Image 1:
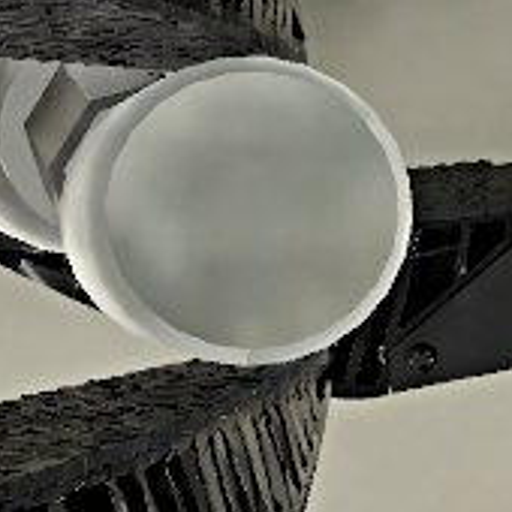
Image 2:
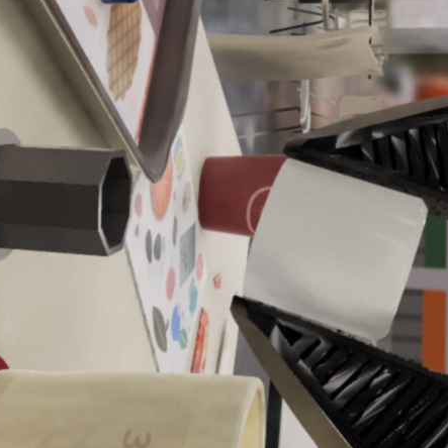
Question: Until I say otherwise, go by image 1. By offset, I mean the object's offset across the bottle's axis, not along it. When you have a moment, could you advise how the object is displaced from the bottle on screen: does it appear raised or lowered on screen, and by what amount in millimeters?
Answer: Raised, 2.9 mm
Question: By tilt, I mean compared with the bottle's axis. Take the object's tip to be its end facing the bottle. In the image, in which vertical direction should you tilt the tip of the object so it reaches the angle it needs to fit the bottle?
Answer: Up
